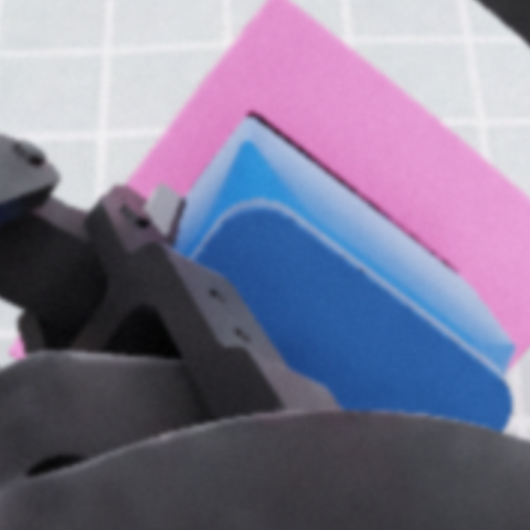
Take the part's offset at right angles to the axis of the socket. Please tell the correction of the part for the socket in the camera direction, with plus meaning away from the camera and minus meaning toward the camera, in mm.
+4 mm
